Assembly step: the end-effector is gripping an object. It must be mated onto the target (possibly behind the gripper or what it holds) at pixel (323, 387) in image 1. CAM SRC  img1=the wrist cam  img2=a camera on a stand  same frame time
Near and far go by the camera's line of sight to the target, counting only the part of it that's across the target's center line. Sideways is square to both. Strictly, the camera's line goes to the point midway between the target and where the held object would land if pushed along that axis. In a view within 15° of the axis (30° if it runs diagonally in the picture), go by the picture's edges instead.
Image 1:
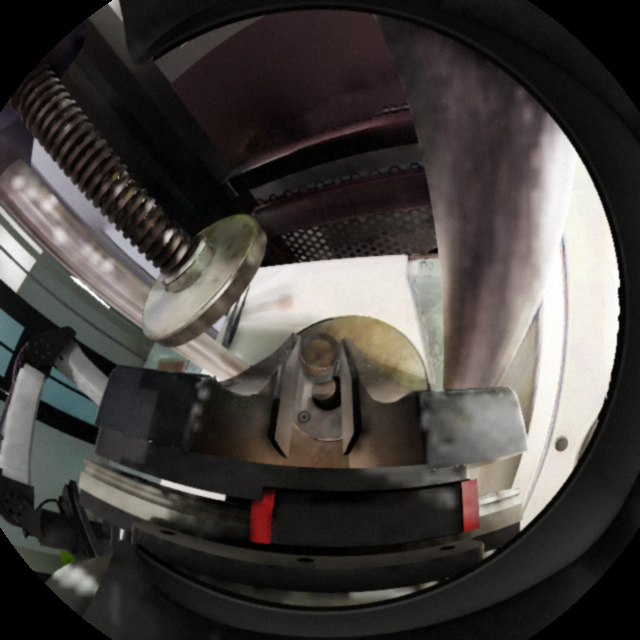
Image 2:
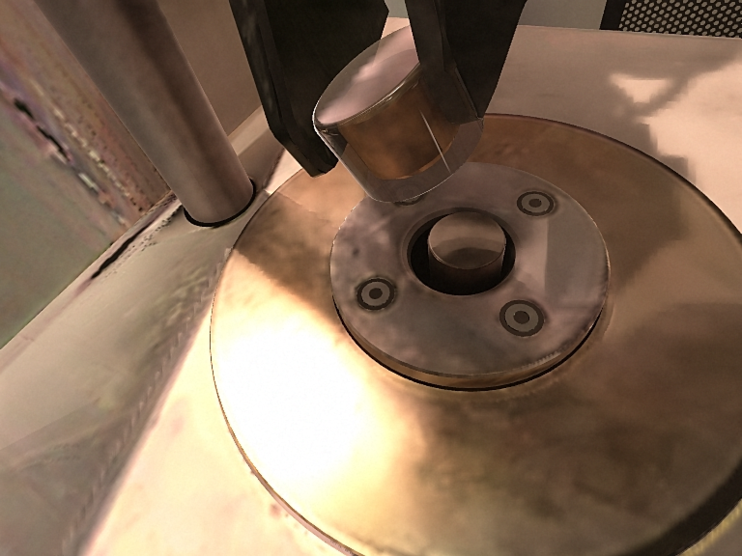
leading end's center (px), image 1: (318, 364)
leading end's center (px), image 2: (420, 152)

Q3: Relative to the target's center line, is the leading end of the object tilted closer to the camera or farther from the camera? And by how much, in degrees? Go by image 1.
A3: 17° farther

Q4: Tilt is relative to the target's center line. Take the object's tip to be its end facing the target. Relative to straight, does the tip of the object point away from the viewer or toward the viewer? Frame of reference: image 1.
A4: away
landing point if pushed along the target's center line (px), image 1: (335, 380)

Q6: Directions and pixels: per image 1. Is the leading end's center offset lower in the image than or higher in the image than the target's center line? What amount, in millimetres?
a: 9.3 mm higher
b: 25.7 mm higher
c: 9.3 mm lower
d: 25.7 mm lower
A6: a

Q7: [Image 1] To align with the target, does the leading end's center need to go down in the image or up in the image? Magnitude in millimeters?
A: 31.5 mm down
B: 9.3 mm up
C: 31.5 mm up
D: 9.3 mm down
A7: D
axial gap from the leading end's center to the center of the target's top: 28.0 mm

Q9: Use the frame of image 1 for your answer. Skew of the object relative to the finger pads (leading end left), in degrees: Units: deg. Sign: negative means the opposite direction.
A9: 0
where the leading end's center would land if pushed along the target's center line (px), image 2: (427, 249)
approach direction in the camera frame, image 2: [0.15, 0.58, 0.80]
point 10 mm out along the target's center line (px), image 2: (467, 208)

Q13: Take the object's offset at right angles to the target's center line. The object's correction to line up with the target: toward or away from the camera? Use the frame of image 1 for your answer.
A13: Away
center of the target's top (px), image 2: (466, 237)
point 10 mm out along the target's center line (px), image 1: (317, 382)

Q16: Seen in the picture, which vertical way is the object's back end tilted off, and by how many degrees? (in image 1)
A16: Up, 18°

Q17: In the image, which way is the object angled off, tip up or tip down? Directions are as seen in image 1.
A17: Tip down
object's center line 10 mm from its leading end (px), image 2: (392, 108)
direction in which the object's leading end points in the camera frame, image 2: [0.55, 0.54, 0.63]
